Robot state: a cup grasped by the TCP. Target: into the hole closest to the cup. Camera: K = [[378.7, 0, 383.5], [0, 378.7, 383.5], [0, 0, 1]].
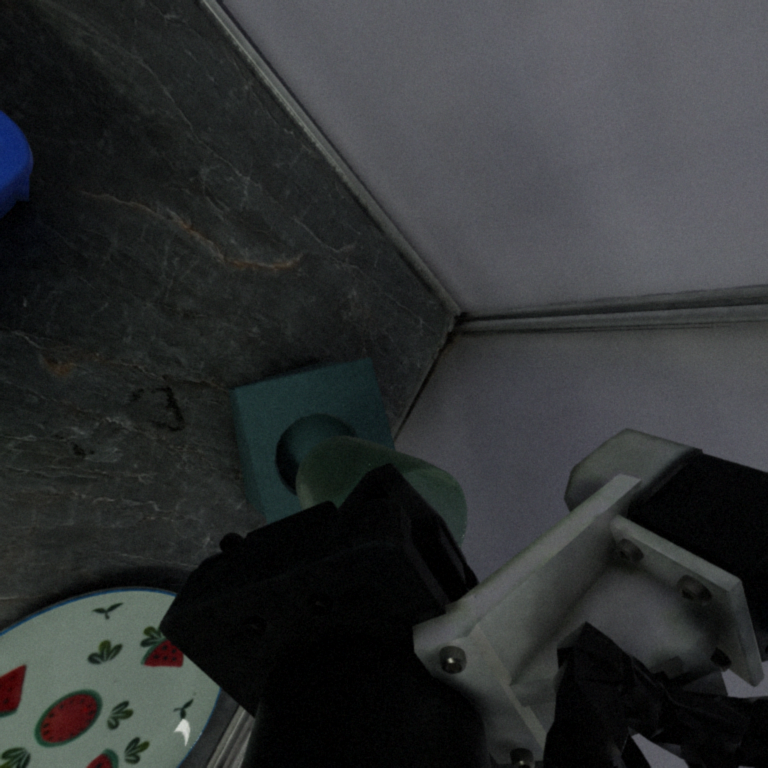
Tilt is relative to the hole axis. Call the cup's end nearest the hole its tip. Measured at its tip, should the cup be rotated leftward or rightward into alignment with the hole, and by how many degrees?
Rightward, 19°
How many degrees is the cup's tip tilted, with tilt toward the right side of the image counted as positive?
-19°
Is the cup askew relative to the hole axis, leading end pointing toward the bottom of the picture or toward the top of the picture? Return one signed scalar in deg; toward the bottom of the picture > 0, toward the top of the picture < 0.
-17
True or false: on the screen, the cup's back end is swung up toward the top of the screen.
False
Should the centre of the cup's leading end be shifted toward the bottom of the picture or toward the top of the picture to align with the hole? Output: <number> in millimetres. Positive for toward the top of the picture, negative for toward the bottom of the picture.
10.8
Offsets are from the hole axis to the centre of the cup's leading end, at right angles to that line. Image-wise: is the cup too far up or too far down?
Too far down
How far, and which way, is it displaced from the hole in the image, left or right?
8.5 mm right
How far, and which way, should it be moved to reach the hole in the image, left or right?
8.5 mm left
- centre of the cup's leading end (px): (334, 474)
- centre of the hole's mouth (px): (320, 456)
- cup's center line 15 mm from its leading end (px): (344, 482)
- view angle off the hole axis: 6 degrees
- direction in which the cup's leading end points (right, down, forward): [-0.53, -0.19, 0.83]
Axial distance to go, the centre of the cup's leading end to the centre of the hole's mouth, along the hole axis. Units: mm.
Can't tell exactly when looking along the axis: roughly 27 to 59 mm. A side view would help.
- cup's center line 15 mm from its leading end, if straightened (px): (337, 476)
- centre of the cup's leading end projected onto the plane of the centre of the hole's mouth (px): (330, 470)
